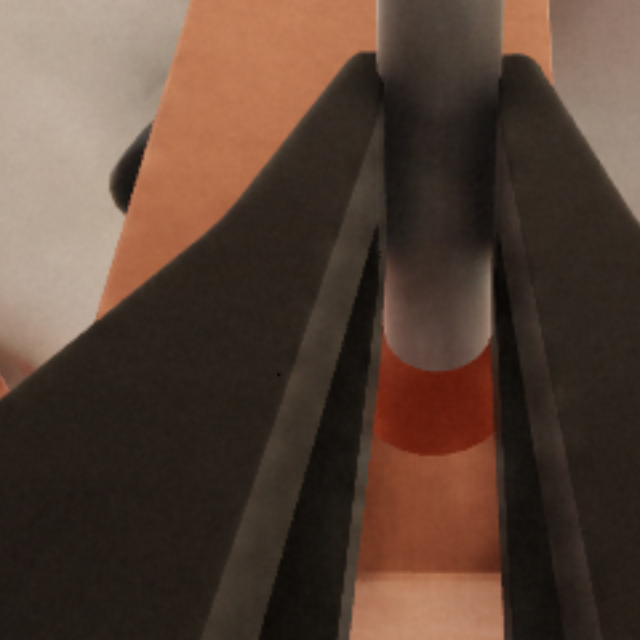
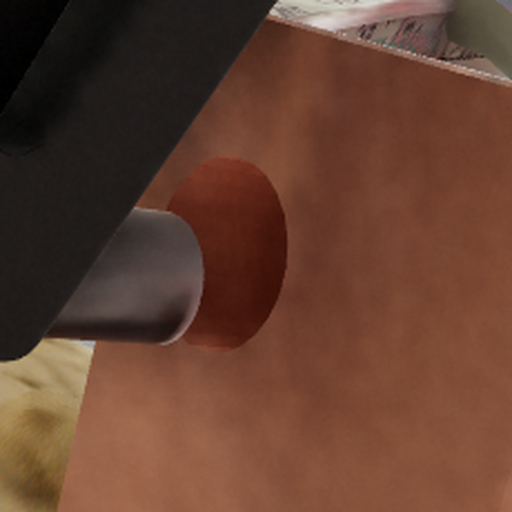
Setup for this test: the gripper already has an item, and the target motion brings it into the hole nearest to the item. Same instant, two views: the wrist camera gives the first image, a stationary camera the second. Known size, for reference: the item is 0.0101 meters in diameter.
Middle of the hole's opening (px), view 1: (435, 382)
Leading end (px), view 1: (437, 336)
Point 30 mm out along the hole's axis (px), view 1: (429, 155)
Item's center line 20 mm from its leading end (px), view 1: (439, 183)
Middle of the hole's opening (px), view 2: (219, 254)
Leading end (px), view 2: (176, 279)
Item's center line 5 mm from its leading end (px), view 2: (123, 275)
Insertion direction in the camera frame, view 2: [0.65, 0.00, 0.76]
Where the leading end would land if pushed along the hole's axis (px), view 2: (210, 284)
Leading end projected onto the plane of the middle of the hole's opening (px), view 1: (438, 360)

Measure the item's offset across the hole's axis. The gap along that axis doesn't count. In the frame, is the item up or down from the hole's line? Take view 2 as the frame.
It's down from the line in the frame.

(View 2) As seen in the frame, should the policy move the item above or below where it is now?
Above

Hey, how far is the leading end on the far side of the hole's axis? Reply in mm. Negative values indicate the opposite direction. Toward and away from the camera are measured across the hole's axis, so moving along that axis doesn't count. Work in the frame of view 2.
0.6

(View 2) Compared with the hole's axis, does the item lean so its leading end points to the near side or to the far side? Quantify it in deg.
Near side, 1.4°

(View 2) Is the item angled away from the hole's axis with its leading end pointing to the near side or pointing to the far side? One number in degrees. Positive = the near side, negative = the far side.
1.4

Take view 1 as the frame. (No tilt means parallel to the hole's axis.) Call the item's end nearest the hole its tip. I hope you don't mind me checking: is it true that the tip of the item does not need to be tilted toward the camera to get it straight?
Yes

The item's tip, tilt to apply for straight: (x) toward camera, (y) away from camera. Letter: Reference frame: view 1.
y
